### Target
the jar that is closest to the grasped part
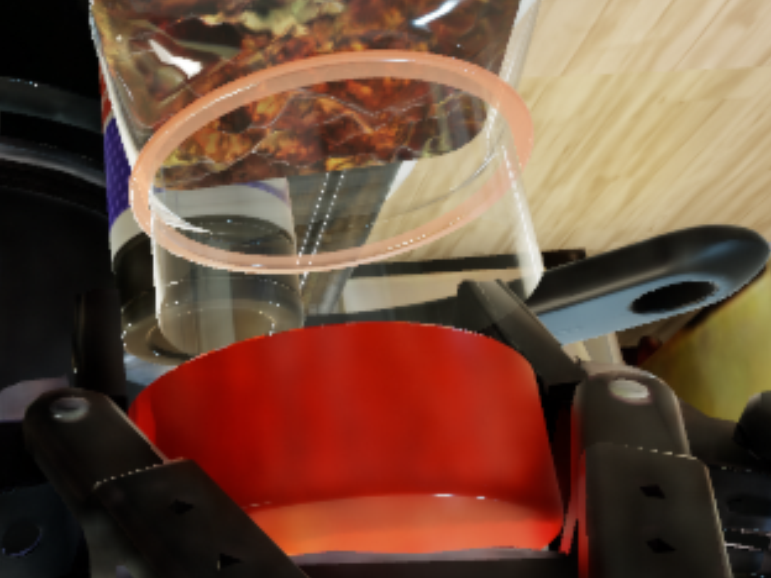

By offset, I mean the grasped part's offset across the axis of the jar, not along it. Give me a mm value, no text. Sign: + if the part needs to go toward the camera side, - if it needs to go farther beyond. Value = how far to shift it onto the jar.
10
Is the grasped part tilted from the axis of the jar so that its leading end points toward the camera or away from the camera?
Away
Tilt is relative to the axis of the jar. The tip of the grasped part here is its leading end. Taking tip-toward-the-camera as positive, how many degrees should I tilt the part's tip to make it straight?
5 degrees
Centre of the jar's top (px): x=327, y=189
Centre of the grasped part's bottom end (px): x=324, y=414
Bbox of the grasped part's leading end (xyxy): [125, 321, 534, 480]
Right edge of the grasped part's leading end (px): x=534, y=388
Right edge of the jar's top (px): x=535, y=153
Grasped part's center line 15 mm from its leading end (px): x=338, y=519
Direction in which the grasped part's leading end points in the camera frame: [-0.04, -0.89, 0.44]
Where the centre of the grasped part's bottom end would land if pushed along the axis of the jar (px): x=298, y=227
